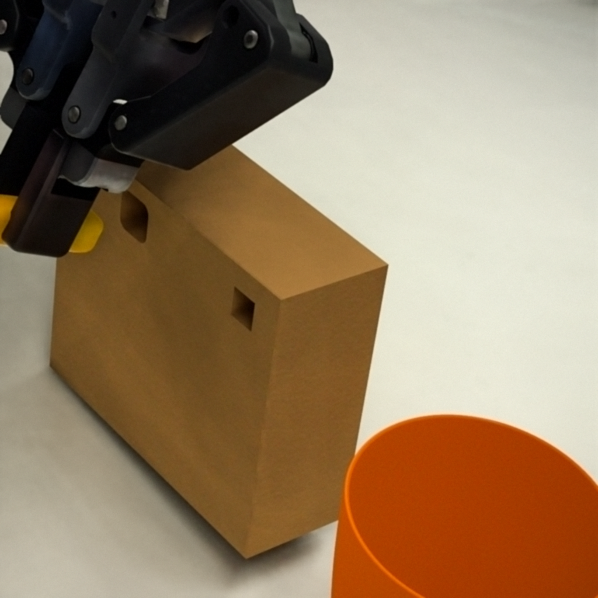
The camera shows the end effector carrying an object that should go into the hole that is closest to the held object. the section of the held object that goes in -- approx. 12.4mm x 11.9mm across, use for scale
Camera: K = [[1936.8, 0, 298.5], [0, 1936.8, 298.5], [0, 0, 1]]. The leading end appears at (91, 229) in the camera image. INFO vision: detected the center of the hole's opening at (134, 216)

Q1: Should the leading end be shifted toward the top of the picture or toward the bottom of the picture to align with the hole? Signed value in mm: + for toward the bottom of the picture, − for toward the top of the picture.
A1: -0.2

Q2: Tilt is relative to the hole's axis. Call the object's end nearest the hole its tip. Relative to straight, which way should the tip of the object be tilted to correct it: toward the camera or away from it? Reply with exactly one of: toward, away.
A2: toward

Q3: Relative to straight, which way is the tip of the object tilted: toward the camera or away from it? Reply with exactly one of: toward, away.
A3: away

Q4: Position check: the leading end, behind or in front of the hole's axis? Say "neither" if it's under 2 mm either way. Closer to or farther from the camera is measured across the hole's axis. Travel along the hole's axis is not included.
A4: neither

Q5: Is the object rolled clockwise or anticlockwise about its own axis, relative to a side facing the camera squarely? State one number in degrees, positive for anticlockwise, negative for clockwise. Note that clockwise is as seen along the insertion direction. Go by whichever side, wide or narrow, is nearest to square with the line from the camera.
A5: -30

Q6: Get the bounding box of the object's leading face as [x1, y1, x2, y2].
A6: [73, 203, 108, 254]

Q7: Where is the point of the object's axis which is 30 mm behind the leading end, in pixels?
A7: (12, 220)

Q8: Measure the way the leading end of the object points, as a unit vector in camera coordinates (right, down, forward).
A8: [0.66, 0.05, 0.75]

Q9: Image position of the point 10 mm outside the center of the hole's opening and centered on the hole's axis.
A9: (106, 224)

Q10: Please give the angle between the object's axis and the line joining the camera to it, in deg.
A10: 48°

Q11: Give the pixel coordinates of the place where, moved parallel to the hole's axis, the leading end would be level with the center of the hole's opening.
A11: (133, 217)

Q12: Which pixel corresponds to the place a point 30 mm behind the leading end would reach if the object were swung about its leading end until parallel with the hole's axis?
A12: (3, 254)

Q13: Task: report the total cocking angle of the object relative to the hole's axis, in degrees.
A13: 22°
